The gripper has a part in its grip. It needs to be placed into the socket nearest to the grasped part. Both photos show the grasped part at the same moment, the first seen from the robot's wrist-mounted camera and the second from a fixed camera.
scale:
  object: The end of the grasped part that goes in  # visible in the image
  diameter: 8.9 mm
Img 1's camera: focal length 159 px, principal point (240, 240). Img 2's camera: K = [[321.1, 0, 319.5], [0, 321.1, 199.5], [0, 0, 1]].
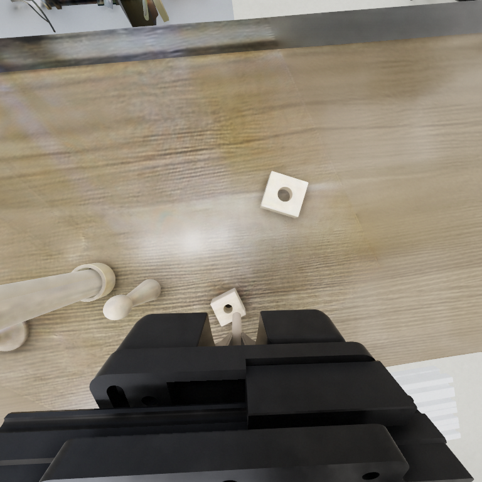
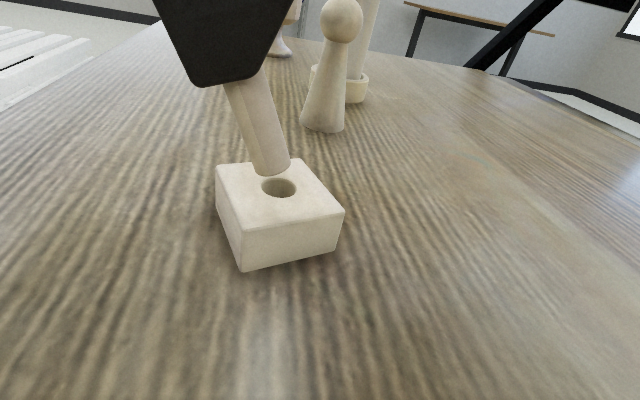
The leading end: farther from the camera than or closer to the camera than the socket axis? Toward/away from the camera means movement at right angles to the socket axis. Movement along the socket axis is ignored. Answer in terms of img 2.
Closer
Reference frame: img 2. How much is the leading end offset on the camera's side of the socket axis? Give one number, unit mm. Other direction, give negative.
+9
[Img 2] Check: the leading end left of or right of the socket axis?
Left
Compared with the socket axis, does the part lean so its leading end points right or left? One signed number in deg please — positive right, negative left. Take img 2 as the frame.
+22
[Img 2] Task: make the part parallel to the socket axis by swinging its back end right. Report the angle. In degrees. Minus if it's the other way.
+22
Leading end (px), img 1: (236, 315)
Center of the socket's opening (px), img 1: (228, 309)
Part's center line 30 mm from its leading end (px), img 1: (236, 343)
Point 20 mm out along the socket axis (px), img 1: (227, 317)
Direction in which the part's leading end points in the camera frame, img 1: [-0.02, -0.36, 0.93]
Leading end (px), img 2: (273, 167)
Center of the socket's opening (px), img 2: (279, 186)
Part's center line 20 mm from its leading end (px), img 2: (246, 83)
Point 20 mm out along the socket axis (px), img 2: (287, 119)
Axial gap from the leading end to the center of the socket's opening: 11 mm
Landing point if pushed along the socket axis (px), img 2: (269, 204)
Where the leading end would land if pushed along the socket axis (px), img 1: (236, 310)
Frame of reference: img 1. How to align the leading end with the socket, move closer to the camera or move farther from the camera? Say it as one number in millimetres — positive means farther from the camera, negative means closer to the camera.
-1
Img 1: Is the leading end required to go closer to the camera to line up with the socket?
Yes
